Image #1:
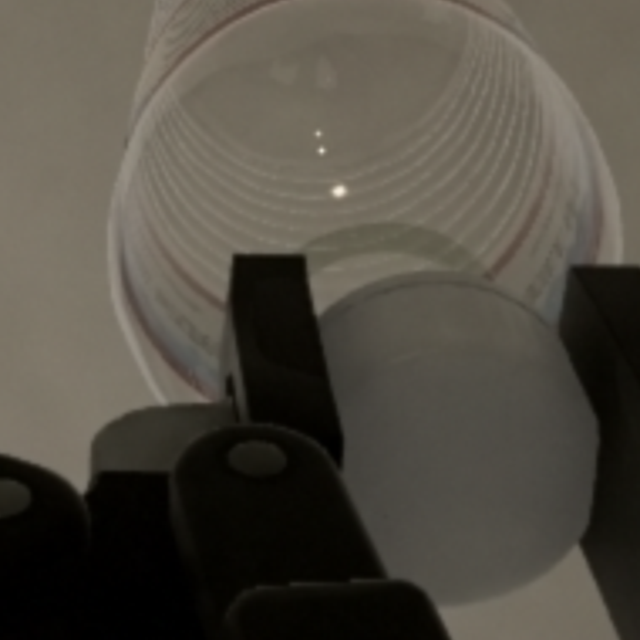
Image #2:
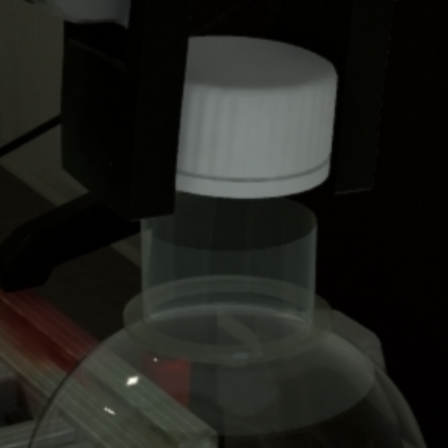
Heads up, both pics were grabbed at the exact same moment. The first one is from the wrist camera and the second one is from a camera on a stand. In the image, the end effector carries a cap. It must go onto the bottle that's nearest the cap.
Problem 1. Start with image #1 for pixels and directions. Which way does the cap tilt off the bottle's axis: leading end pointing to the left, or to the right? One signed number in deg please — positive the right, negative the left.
-2
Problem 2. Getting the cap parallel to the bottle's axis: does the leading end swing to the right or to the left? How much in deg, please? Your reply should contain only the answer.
2° right
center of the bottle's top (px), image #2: (227, 311)
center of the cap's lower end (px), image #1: (424, 404)
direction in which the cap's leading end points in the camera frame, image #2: [-0.05, 0.91, 0.40]
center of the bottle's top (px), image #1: (380, 357)
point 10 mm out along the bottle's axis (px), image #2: (227, 245)
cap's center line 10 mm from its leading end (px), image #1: (441, 456)
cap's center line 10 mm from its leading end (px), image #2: (233, 94)
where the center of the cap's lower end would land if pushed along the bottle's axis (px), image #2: (226, 299)
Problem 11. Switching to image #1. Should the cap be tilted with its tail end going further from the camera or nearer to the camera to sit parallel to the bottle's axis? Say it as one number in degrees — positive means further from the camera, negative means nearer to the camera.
-3
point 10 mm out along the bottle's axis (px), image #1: (388, 396)
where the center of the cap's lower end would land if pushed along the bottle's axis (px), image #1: (404, 323)
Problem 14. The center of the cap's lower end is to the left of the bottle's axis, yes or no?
no
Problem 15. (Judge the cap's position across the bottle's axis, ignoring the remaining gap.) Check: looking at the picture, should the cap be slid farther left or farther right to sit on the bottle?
Farther left
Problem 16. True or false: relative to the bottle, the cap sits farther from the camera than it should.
False
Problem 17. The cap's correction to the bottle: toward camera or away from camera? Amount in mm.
Away from camera, 3 mm.
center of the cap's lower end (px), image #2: (227, 163)
